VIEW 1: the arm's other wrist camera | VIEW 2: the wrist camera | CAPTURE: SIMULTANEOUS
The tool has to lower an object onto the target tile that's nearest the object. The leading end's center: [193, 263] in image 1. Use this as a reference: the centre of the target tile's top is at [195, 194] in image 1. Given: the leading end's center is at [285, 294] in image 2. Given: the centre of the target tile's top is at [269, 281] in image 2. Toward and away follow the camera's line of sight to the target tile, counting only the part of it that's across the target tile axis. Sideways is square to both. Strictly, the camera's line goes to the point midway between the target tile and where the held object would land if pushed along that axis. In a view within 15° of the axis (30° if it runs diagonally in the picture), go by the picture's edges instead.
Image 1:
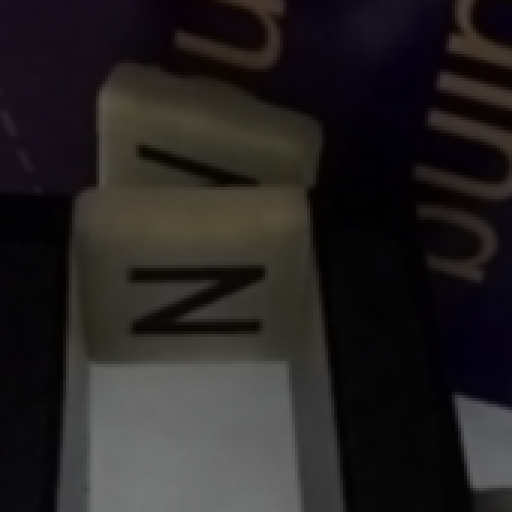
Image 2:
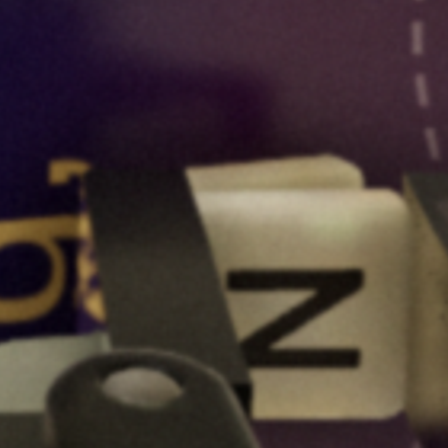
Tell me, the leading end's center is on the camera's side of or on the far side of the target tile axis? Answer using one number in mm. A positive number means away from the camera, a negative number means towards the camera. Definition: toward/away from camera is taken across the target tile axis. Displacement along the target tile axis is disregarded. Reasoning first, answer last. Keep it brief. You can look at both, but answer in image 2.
Image 2: leading end at [285, 294], target tile at [269, 281]
Image 1: leading end at [193, 263], target tile at [195, 194]
Let g be the gap along the axis, d the offset away from image 2's camera, and s the offset downward in image 2
s ≈ 0.2 mm
In image 2 it looks 1.6 mm out along the axis: 0.6 g + 0.8 d = 1.6
In image 1 it looks 5.4 mm out along the axis: 0.8 g - 0.21 d - 0.56 s = 5.4
Solving: g = 6.2 mm, d = -2.6 mm
Answer: -2.6
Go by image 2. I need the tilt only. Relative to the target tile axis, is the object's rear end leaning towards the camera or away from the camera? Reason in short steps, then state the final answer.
Leading end at [285, 294]
10 mm back along its center line: [305, 351]
If it were straight, that would be at [351, 336]
The difference has a component of 25.4 px towards the camera
At about 10.25 px/mm, that's 25.4 / 10.25 = 2.5 mm
Its rear end leans asin(2.5 / 10) = 14° that way, so its leading end points away from the camera
Answer: towards
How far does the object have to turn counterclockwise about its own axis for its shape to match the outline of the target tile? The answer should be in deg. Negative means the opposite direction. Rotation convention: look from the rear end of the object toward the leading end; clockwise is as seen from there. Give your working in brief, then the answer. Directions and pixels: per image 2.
Across its leading end, its midline runs from [170, 295] to [400, 293]
Matched to the target tile, that would run from [170, 289] to [399, 299]
So it's rolled about 3° counterclockwise
Answer: -3
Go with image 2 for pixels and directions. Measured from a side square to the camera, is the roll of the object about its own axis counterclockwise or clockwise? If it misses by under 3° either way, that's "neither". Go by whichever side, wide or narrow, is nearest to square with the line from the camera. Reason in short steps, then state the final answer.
Across its leading end, its midline runs from [170, 295] to [400, 293]
Square to the camera, that would run from [176, 329] to [395, 258]
So it's rolled about 19° clockwise
Answer: clockwise
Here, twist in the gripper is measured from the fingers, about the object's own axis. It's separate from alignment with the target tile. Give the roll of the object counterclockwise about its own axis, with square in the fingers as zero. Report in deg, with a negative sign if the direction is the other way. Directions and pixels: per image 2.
+1
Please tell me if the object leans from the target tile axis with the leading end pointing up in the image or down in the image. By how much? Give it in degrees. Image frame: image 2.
up, 17°
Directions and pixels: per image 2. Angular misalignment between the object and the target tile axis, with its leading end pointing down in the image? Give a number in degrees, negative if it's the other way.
-17
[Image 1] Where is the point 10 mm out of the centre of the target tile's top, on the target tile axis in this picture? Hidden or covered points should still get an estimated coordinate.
[152, 280]
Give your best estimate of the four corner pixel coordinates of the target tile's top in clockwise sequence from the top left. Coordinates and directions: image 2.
[175, 184], [370, 164], [358, 372], [166, 399]
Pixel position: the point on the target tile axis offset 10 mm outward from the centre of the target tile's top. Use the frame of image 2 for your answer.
[332, 321]
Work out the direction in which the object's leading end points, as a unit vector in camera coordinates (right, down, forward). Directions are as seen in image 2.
[0.03, -0.26, 0.97]
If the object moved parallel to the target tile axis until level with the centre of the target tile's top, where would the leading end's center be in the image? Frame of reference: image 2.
[247, 270]
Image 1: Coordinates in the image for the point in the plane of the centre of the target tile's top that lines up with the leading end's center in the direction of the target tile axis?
[218, 211]
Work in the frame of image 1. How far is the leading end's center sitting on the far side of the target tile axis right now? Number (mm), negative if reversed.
+0.7
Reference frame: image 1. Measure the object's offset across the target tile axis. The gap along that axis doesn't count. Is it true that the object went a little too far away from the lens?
Yes
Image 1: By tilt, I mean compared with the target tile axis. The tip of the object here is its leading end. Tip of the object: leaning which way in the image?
Left
